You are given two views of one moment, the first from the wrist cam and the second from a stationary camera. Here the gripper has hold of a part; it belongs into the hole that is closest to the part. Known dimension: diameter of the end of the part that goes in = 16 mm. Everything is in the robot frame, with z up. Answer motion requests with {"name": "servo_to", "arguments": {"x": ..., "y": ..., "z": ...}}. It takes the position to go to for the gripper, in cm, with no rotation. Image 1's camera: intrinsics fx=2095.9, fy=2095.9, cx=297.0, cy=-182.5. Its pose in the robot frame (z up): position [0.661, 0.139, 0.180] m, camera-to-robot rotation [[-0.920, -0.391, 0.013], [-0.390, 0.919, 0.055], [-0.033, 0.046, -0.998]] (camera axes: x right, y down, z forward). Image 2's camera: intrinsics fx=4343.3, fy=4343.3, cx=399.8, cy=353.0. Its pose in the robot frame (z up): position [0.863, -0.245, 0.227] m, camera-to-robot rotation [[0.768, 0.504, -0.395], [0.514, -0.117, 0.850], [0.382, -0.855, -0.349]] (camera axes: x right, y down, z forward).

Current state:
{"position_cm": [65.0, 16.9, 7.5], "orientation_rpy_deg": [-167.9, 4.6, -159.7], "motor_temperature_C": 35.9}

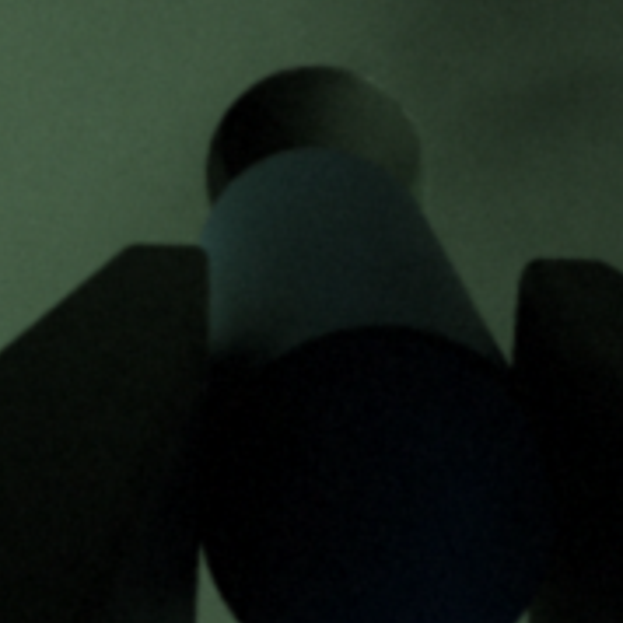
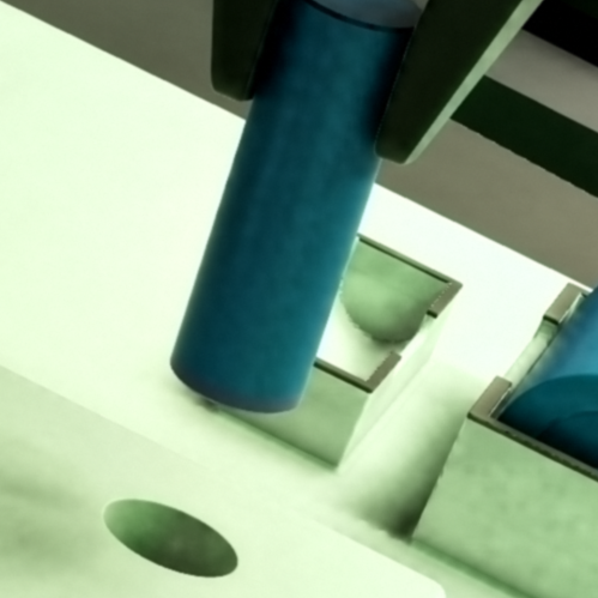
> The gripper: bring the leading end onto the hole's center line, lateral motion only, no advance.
{"name": "servo_to", "arguments": {"x": 65.1, "y": 16.8, "z": 7.5}}
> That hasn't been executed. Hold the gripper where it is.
{"name": "servo_to", "arguments": {"x": 65.0, "y": 16.9, "z": 7.5}}
